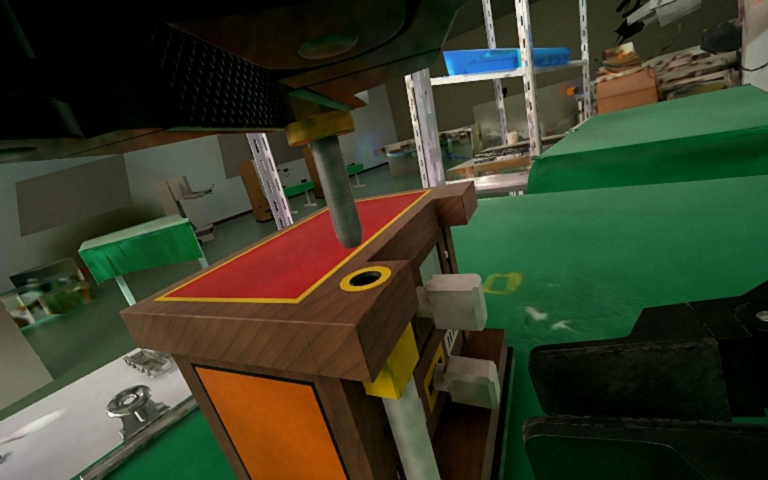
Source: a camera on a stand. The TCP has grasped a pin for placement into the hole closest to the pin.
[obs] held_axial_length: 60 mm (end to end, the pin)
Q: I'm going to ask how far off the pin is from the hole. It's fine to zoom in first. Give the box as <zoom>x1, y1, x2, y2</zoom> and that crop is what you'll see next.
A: <zoom>230, 140, 450, 360</zoom>
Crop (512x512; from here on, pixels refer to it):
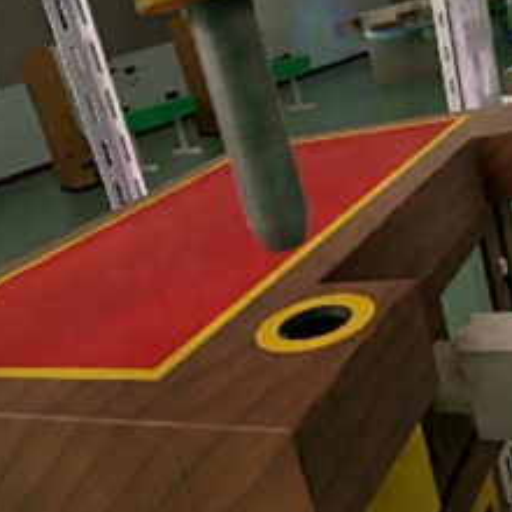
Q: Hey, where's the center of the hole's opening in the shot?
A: (314, 321)
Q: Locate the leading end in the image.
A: (286, 246)
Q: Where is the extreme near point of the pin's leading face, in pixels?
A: (288, 253)
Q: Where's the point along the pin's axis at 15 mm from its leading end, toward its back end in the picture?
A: (244, 95)
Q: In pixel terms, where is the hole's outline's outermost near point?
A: (319, 334)
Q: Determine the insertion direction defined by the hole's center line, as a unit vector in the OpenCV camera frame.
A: [0.24, 0.93, 0.30]
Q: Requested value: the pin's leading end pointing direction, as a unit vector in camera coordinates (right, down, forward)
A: [0.23, 0.93, 0.28]
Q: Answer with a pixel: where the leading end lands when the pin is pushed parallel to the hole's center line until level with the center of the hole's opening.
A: (311, 334)
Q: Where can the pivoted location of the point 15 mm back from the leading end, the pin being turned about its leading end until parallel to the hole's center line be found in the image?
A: (243, 96)
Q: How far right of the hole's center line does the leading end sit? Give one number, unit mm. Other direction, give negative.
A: -1
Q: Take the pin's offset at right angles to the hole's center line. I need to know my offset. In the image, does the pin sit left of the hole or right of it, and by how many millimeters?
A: Left of it, 1 mm
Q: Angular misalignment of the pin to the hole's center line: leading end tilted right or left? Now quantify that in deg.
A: 0 deg
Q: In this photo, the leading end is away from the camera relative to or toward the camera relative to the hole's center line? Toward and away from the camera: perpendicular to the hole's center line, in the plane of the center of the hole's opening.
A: Toward
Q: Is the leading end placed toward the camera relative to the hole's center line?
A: Yes
